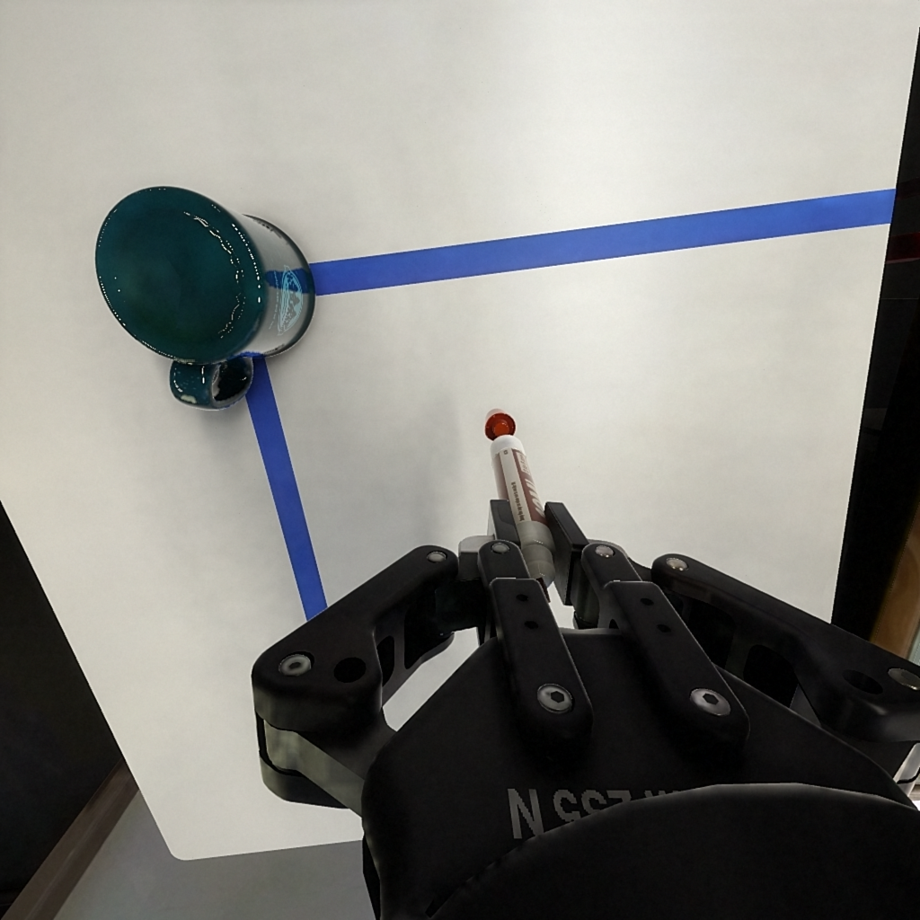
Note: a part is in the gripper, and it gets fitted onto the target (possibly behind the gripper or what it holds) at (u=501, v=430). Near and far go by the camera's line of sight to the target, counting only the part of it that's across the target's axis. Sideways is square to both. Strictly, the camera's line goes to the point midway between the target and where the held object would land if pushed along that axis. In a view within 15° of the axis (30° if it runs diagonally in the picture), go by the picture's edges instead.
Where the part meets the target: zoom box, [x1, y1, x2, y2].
[460, 390, 560, 490]
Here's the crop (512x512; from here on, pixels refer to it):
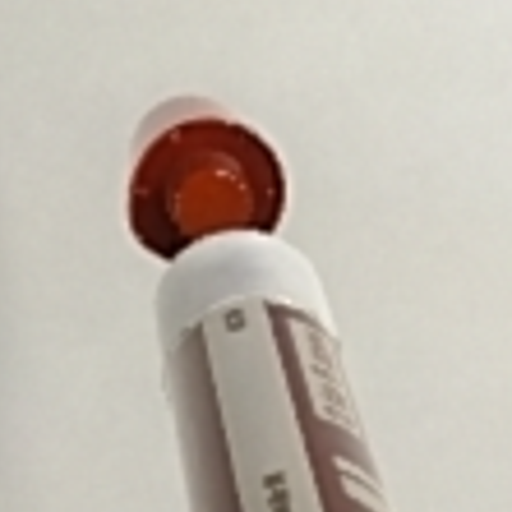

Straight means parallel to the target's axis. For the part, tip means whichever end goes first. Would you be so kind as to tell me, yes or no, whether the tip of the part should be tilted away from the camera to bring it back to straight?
Yes

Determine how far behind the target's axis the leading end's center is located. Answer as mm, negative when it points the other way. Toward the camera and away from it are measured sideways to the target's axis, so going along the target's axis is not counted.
+4.7

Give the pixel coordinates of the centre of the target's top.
[213, 206]

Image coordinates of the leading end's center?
[237, 308]

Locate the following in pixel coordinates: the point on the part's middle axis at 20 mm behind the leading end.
[258, 394]

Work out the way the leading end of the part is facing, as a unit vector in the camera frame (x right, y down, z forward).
[-0.01, -0.43, 0.90]

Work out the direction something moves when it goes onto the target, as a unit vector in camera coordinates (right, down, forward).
[-0.02, -0.30, 0.95]

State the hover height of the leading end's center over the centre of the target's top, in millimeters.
23.4 mm

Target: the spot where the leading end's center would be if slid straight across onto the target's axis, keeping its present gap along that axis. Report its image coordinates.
[237, 261]

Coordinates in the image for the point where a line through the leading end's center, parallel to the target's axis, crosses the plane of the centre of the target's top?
[212, 250]
